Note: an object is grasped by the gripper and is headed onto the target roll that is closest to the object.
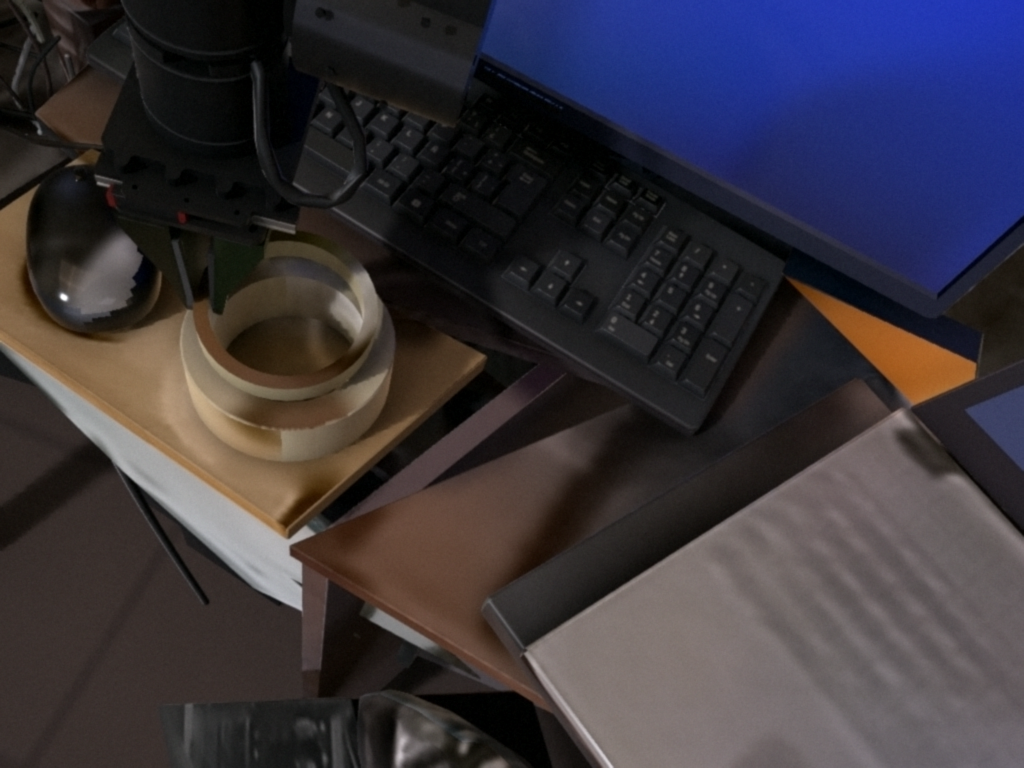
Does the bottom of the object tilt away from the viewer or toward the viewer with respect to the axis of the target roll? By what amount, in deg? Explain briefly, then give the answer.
Bottom at (288, 319)
10 mm back along its center line: (287, 310)
If it were straight, that would be at (287, 308)
The difference has a component of 2.0 px toward the viewer
At about 1.64 px/mm, that's 2.0 / 1.64 = 1.2 mm
Its back end leans asin(1.2 / 10) = 7° that way, so its bottom points away from the viewer
=> Away, 7 degrees

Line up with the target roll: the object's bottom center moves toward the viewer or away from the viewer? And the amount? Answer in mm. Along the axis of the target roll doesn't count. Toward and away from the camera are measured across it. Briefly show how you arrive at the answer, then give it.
Bottom at (288, 319), target roll at (290, 336)
Gap along the axis ≈ 7.9 mm
Pushed straight on, it lands at (288, 328)
Its miss has a component of 8.8 px away from the viewer
Scale that way ≈ 1.61 px/mm
Offset = 8.8 / 1.61 = 5.5 mm
=> Toward, 5.5 mm

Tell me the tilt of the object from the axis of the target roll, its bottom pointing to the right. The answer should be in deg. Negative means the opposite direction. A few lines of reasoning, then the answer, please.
Bottom at (288, 319)
10 mm back along its center line: (287, 310)
If it were straight, that would be at (287, 308)
The difference has a component of 0.2 px to the left
At about 2.04 px/mm, that's 0.2 / 2.04 = 0.1 mm
Its back end leans asin(0.1 / 10) = 1° that way, so its bottom points to the right
=> +1

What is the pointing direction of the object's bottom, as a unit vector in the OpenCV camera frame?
[-0.21, 0.38, 0.90]

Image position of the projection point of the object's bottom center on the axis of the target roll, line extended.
(290, 328)
